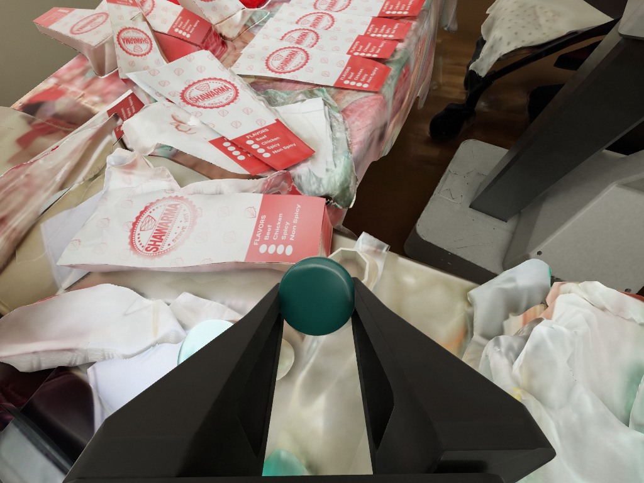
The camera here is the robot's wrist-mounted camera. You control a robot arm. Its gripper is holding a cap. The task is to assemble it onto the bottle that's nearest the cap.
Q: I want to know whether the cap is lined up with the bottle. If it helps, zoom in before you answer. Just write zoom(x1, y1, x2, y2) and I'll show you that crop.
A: zoom(240, 200, 420, 380)
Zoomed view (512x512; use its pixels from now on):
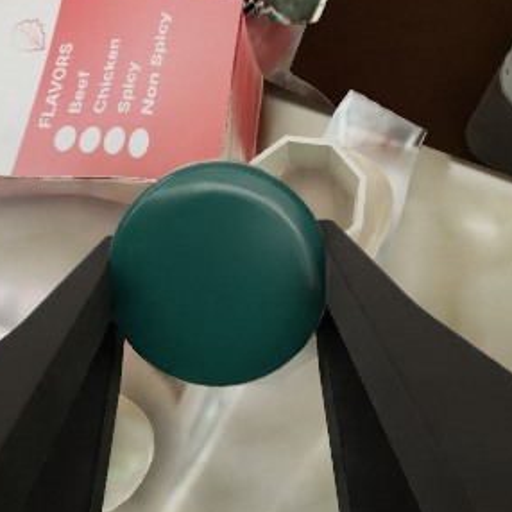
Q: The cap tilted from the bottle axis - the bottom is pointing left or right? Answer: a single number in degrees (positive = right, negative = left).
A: -7
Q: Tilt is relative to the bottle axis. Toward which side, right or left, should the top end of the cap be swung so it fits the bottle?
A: left
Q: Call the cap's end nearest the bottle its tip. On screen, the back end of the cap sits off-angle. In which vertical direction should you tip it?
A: Up
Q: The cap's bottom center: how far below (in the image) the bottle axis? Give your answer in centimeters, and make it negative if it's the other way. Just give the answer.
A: 1.74
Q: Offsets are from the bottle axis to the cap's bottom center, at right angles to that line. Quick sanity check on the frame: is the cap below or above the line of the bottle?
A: Below
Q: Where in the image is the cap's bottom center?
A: (218, 251)
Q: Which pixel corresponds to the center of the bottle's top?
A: (302, 193)
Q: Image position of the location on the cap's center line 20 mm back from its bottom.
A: (218, 273)
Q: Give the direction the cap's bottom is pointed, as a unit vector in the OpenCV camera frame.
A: [-0.02, 0.03, 1.00]
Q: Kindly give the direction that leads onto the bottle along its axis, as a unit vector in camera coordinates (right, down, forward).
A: [0.11, 0.39, 0.91]
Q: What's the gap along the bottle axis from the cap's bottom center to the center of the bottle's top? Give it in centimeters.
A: 2.23 cm
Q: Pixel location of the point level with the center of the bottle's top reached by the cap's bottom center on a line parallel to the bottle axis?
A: (232, 271)
